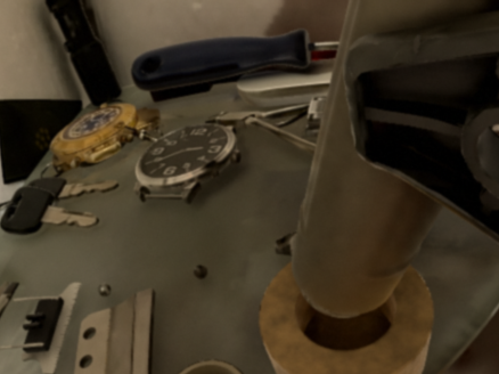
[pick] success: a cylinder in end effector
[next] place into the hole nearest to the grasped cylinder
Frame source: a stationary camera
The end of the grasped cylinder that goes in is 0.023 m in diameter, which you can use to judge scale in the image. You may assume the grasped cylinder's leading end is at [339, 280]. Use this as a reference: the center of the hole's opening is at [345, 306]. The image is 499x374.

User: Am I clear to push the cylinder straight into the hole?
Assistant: Not yet. Tilt the cylinder's upper end 14 deg left and 11 deg to the far side, pivoting on its lower end. Move the cylinder 0.7 mm right and 2.9 mm to the near side. Then slide it straight in.
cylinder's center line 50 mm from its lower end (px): [409, 105]
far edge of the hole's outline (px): [340, 268]
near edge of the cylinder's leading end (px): [341, 319]
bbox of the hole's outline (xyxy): [294, 268, 396, 350]
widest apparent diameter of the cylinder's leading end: 84 px
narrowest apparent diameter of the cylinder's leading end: 71 px
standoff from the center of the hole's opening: 6.2 mm
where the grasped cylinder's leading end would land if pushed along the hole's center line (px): [341, 297]
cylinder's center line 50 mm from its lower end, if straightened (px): [314, 72]
